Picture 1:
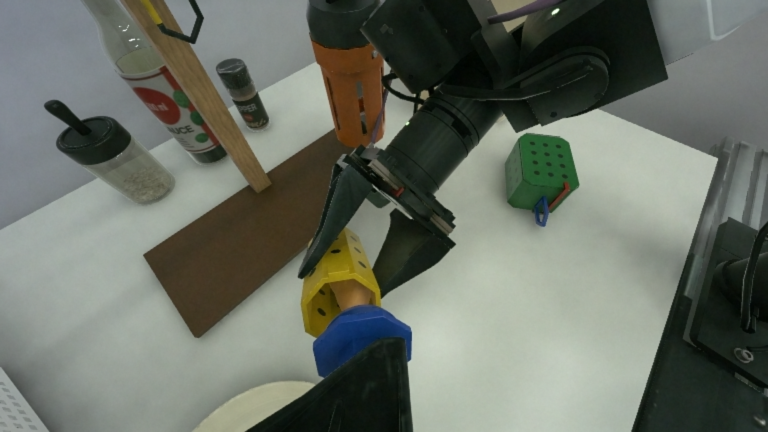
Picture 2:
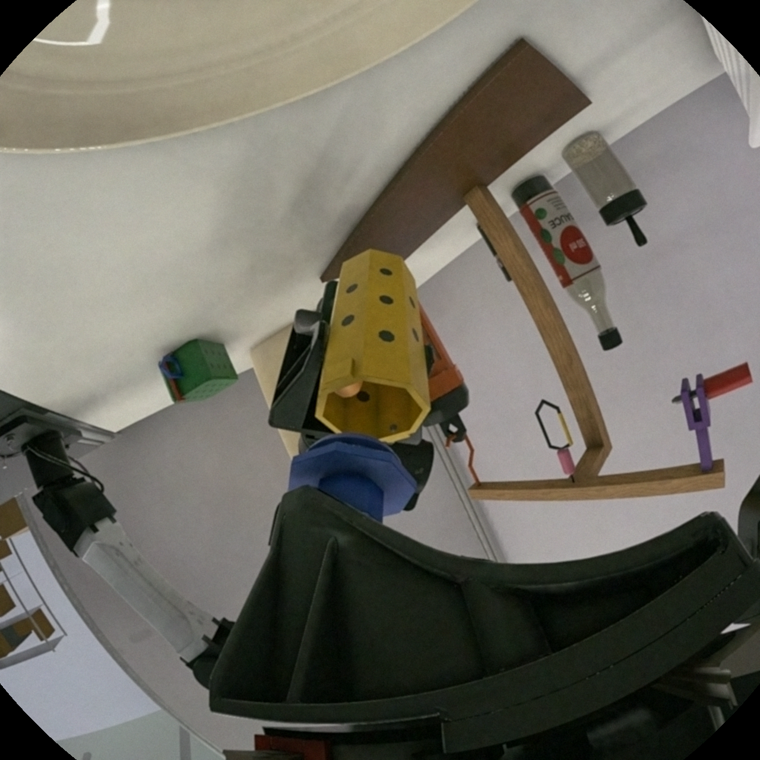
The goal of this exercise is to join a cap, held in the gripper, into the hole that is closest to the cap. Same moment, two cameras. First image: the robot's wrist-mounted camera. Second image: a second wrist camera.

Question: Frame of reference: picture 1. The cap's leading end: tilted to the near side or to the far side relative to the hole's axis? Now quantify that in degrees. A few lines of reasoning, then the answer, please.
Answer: If it were straight, the cap would be seen about 39° from end-on
It's seen about 49° from end-on
Its rear end leans 49 - 39 = 10° to the far side, so its leading end points to the near side
Final answer: near side, 10°
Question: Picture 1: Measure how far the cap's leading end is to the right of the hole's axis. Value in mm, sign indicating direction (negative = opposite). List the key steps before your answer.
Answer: Leading end at (362, 329), hole at (342, 311)
Gap along the axis ≈ 20.0 mm
Pushed straight in, it lands at (357, 307)
Its miss has a component of 14.7 px right
Scale that way ≈ 1.71 px/mm
Offset = 14.7 / 1.71 = 8.6 mm
Final answer: +8.6
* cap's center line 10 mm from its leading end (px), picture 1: (363, 345)
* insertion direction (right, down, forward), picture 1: [-0.22, -0.25, 0.94]
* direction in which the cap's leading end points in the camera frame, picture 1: [-0.17, -0.43, 0.89]
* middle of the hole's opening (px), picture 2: (371, 413)
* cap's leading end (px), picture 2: (353, 460)
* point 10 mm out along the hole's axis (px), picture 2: (371, 433)
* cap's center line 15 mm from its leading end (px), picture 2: (349, 492)
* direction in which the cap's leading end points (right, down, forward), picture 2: [0.04, -0.63, 0.78]
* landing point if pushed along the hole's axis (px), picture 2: (355, 419)
